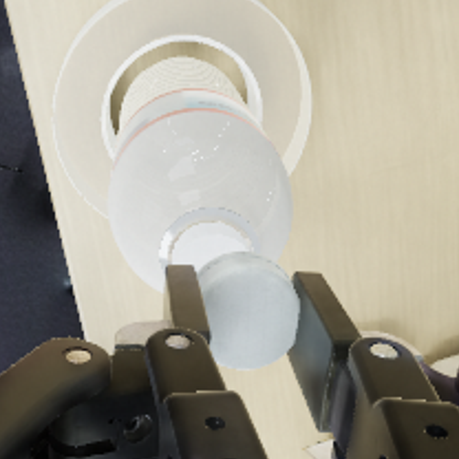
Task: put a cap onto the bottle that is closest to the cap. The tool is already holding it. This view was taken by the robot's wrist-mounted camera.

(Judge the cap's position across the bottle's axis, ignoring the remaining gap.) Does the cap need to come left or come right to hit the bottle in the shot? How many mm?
Left, 5 mm
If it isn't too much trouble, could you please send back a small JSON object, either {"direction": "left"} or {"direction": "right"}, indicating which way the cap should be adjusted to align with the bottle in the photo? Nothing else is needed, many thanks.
{"direction": "left"}
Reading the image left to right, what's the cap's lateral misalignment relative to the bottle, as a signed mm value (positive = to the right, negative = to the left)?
+5 mm
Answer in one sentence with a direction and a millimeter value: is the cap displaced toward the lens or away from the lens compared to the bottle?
It is displaced 4 mm away from the lens.
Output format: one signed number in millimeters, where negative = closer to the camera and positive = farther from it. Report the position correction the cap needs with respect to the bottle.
-4
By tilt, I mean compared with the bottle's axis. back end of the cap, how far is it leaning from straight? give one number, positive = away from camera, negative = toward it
-6.0°
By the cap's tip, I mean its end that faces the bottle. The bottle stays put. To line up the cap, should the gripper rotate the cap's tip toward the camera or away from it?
Rotate the tip 6.0° toward the camera.
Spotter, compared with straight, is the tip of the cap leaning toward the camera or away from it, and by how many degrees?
Away from the camera, 6.0°
